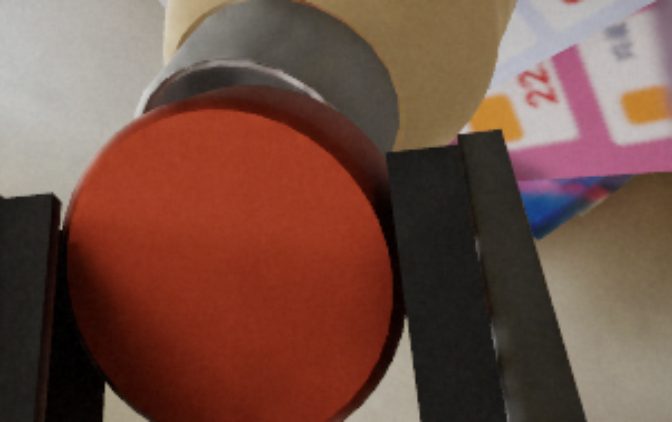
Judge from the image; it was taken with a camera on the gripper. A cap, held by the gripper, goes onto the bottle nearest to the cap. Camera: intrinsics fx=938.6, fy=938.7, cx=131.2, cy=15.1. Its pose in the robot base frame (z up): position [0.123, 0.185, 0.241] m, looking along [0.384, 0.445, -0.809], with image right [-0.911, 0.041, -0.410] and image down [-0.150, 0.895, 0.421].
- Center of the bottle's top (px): x=247, y=165
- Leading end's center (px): x=254, y=236
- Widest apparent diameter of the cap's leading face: 314 px
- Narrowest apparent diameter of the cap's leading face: 291 px
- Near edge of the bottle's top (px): x=296, y=70
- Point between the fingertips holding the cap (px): x=232, y=201
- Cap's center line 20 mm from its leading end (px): x=220, y=276
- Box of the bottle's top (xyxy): [131, 53, 374, 268]
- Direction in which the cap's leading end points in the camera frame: [0.31, 0.00, 0.95]
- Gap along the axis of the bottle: 0.0113 m
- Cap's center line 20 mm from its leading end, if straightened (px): x=200, y=343
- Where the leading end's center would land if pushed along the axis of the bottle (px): x=278, y=187
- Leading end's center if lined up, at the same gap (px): x=220, y=212
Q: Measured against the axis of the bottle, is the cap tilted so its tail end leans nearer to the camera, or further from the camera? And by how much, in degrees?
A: Nearer, 26°
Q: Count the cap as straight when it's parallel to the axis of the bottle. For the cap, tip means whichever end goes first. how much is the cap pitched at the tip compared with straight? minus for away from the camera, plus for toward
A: -26°
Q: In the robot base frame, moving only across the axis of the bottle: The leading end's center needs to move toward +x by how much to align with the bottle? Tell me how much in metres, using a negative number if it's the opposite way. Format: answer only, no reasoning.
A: +0.0047
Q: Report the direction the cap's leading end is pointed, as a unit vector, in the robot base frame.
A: [0.08, 0.44, -0.89]
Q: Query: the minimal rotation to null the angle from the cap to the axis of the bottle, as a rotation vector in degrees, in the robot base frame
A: [-26, 5, 0]
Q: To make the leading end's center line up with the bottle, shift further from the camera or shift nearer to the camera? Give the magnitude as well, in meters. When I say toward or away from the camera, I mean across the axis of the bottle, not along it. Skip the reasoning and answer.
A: Nearer, 0.0007 m
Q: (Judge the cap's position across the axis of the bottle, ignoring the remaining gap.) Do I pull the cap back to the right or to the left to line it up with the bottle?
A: left
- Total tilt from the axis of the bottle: 27°
